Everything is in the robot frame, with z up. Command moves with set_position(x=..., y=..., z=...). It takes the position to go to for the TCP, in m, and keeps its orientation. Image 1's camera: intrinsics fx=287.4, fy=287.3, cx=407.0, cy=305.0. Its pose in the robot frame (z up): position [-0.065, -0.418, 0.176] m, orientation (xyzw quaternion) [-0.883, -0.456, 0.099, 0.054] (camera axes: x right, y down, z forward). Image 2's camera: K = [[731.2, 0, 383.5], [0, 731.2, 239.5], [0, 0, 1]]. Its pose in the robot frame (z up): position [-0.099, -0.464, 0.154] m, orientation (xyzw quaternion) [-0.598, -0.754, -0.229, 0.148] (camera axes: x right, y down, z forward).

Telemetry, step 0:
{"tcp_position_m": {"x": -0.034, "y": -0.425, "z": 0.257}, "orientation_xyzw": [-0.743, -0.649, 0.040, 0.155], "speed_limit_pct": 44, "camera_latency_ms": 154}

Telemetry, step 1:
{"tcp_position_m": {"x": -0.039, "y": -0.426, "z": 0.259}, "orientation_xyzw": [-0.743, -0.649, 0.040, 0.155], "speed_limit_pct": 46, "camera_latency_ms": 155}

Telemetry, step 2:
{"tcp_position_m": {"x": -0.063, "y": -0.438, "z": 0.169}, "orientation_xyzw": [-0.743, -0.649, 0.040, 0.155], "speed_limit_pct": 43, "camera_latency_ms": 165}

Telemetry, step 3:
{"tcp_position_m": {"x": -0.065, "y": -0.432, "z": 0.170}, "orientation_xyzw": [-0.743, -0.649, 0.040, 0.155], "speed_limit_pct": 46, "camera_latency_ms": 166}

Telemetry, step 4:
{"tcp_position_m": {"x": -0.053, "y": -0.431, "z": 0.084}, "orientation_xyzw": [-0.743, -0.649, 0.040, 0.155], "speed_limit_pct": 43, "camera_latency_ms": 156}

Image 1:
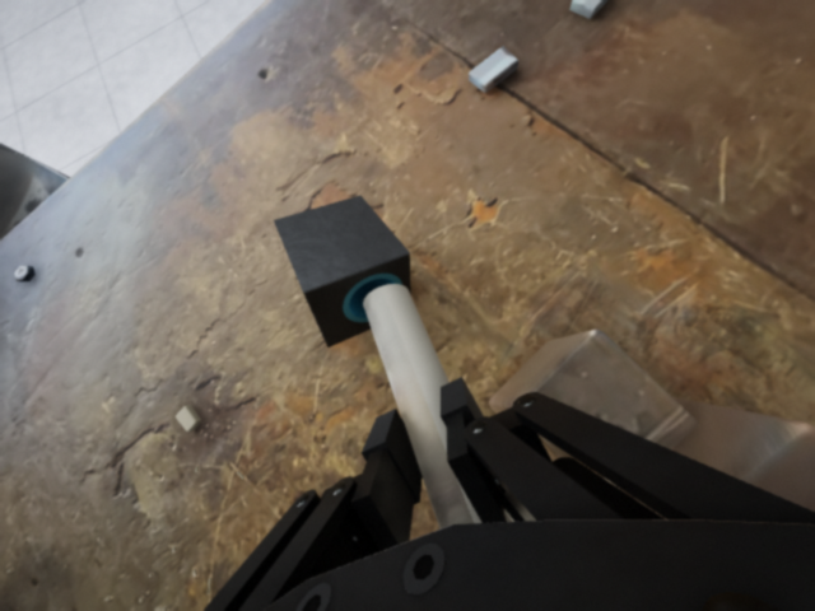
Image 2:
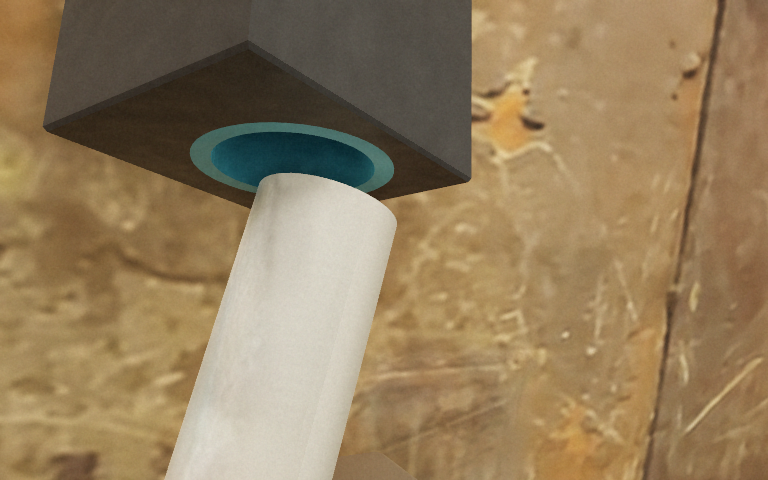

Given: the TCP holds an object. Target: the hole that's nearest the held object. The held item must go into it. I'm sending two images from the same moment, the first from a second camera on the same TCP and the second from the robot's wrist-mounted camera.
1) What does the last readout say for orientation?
[-0.743, -0.649, 0.040, 0.155]
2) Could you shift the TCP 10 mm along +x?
set_position(x=-0.043, y=-0.431, z=0.084)
